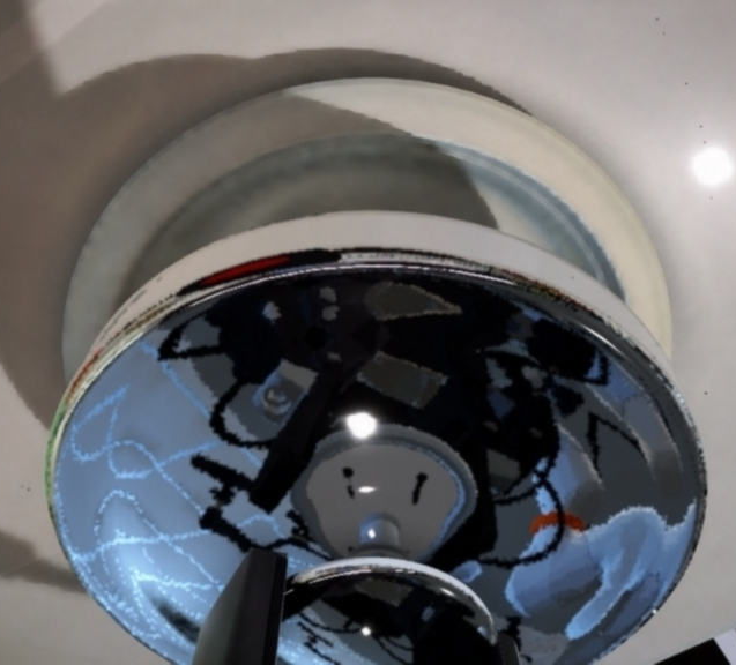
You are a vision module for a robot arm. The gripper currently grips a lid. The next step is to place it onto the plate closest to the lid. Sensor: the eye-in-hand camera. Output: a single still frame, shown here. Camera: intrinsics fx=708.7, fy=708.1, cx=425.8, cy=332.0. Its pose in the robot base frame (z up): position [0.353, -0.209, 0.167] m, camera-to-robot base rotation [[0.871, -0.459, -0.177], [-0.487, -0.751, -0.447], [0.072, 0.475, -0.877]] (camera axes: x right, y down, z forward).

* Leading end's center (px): [383, 486]
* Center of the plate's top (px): [376, 400]
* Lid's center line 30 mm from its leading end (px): [376, 606]
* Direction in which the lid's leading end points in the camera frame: [-0.01, -0.54, 0.84]
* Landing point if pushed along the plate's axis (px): [381, 408]
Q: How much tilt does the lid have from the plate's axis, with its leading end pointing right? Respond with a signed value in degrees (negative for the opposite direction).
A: +4
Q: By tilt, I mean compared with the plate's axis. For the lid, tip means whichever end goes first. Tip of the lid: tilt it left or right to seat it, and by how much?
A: Left by 4°
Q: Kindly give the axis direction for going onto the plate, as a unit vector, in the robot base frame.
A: [0.00, 0.00, -1.00]
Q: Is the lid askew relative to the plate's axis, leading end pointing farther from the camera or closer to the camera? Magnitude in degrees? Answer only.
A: Closer, 5°
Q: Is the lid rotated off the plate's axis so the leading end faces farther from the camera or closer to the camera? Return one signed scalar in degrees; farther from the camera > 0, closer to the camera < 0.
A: -5
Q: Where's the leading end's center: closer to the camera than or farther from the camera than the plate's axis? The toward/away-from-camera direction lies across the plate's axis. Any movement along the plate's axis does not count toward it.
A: Farther
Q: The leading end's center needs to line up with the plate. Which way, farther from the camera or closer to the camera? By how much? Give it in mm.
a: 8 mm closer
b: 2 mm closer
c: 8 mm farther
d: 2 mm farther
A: b
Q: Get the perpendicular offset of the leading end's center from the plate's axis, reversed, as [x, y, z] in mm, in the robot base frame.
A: [0.2, 2.7, 0.0]
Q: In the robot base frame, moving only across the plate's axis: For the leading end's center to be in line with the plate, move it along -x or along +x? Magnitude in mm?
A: 0 mm
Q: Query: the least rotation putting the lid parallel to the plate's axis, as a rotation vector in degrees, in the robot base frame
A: [-2, 5, 0]
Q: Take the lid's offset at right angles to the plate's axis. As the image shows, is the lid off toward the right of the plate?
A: Yes
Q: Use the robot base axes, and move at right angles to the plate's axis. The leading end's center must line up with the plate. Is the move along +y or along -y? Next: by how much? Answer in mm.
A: +y, 3 mm
